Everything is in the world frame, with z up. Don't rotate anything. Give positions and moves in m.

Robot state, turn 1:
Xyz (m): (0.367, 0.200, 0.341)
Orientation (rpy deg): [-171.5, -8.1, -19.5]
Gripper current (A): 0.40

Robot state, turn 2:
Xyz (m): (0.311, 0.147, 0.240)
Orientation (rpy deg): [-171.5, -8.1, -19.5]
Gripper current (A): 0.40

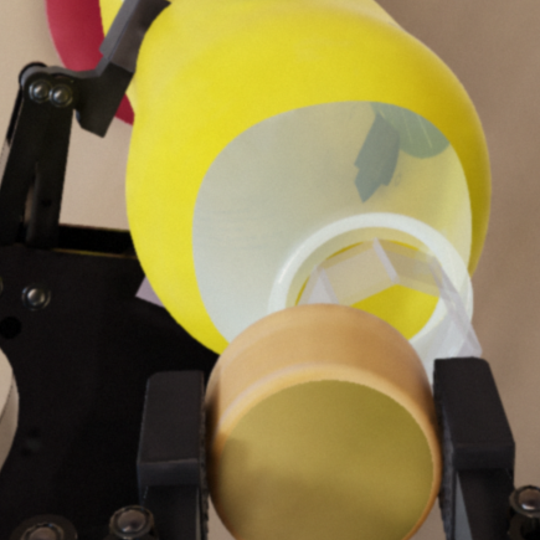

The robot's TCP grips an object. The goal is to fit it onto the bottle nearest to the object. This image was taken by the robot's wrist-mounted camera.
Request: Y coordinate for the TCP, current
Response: 0.147 m

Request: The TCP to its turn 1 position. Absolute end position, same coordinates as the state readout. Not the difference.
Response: (0.367, 0.200, 0.341)

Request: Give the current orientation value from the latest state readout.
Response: [-171.5, -8.1, -19.5]

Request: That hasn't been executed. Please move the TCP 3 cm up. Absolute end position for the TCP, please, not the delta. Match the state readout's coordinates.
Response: (0.311, 0.147, 0.270)

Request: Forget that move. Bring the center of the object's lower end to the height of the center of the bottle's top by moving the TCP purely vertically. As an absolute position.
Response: (0.311, 0.147, 0.236)
